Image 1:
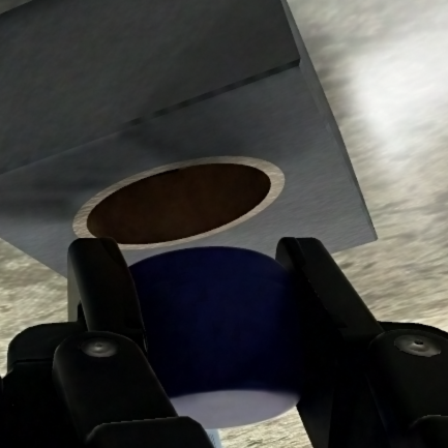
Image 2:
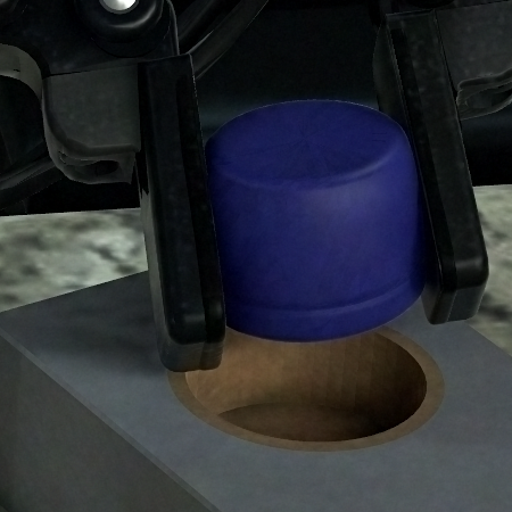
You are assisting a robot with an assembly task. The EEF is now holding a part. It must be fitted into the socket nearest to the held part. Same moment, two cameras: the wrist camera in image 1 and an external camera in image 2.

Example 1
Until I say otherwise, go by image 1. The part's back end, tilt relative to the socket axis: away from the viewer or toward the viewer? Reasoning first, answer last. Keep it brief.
Leading end at (196, 277)
20 mm back along its center line: (209, 394)
If it were straight, that would be at (226, 394)
The difference has a component of 1.6 px toward the viewer
At about 1.21 px/mm, that's 1.6 / 1.21 = 1.3 mm
Its back end leans asin(1.3 / 20) = 4° that way, so its leading end points away from the viewer
=> toward

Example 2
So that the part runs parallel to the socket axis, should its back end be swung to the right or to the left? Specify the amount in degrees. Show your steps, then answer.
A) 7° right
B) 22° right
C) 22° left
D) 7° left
Leading end at (196, 277)
20 mm back along its center line: (209, 394)
If it were straight, that would be at (226, 394)
The difference has a component of 16.5 px to the left
At about 6.29 px/mm, that's 16.5 / 6.29 = 2.6 mm
Its back end leans asin(2.6 / 20) = 7° that way, so its leading end points to the right
=> A

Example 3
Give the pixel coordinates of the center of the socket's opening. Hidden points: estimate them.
(178, 207)

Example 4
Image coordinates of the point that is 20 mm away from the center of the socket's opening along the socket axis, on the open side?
(206, 315)

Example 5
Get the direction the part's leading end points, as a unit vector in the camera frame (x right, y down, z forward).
[-0.02, -0.88, 0.47]

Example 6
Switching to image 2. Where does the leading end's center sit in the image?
(314, 293)

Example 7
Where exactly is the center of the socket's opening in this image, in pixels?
(306, 377)

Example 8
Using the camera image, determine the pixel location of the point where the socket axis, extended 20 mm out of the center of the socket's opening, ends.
(317, 249)

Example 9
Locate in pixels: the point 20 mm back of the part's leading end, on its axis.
(303, 161)

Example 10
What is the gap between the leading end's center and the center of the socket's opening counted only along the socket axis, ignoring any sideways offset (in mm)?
13.2 mm

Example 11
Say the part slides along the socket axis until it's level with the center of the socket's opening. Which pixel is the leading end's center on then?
(306, 378)

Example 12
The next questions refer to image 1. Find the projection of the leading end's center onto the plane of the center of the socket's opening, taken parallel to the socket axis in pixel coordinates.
(178, 207)
